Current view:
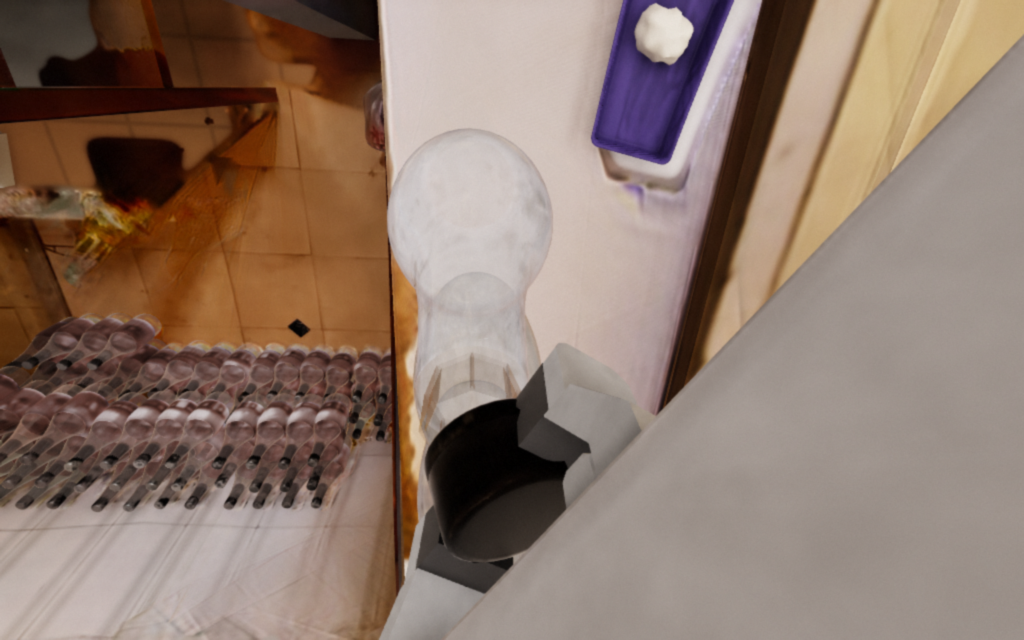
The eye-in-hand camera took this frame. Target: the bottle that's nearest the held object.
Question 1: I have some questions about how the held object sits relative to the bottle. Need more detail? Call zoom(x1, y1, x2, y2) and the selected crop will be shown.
zoom(370, 290, 640, 560)
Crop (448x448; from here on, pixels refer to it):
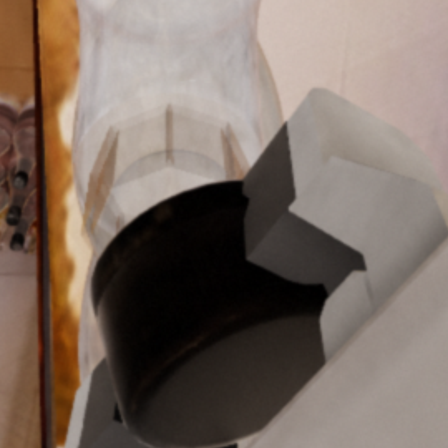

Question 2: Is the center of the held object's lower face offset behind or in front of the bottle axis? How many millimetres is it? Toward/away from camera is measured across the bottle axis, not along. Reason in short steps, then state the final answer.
Leading end at x=203, y=260, bottle at x=171, y=231
Gap along the axis ≈ 6.5 mm
Pushed straight on, it lands at x=201, y=227
Its miss has a component of 2.6 px toward the viewer
Scale that way ≈ 5.65 px/mm
Offset = 2.6 / 5.65 = 0.5 mm
So: 0.5 mm in front

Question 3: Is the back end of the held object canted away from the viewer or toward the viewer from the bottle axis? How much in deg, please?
12° away

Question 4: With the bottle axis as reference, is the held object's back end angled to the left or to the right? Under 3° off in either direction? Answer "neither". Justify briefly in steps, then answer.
Leading end at x=203, y=260
10 mm back along its center line: x=230, y=326
If it were straight, that would be at x=207, y=319
The difference has a component of 23.1 px to the right
At about 8.35 px/mm, that's 23.1 / 8.35 = 2.8 mm
Its back end leans asin(2.8 / 10) = 16° that way, so its leading end points to the left
So: right

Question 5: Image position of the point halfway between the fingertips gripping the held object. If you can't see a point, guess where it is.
x=238, y=259

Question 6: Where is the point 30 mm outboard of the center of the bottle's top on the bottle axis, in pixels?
x=172, y=427

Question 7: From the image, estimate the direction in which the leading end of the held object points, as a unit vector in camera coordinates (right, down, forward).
[-0.35, -0.59, 0.73]

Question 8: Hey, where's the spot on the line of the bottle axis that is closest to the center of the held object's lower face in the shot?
x=172, y=264
